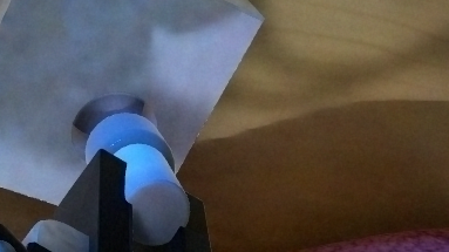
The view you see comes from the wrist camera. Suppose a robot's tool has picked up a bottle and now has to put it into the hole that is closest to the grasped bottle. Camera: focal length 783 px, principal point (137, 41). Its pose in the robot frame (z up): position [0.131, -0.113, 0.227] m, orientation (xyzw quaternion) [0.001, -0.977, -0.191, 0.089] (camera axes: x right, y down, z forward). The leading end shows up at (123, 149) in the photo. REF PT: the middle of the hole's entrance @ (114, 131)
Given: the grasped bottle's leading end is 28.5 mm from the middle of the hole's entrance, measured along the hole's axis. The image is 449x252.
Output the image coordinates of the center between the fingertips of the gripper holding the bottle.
(125, 208)

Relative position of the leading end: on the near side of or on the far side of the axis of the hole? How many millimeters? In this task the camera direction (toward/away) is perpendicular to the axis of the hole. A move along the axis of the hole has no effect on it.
near side, 10.7 mm

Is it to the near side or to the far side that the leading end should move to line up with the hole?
far side

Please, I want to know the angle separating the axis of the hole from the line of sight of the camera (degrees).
29.9 deg

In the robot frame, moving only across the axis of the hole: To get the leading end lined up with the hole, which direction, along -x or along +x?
-x

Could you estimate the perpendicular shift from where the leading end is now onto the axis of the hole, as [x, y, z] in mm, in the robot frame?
[-2.2, 10.5, 0.0]

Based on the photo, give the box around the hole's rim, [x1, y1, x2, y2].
[70, 92, 157, 169]

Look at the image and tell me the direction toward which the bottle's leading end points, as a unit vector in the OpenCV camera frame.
[-0.18, -0.18, 0.97]

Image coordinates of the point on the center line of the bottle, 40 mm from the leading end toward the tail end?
(154, 210)

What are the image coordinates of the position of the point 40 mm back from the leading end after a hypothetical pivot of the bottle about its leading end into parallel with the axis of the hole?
(153, 245)

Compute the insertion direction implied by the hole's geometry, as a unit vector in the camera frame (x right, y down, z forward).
[-0.17, -0.37, 0.91]

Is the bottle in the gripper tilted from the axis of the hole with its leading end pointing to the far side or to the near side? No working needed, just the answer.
far side

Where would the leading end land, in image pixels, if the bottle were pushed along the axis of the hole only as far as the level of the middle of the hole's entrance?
(107, 99)

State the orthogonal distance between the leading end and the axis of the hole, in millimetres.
10.8 mm
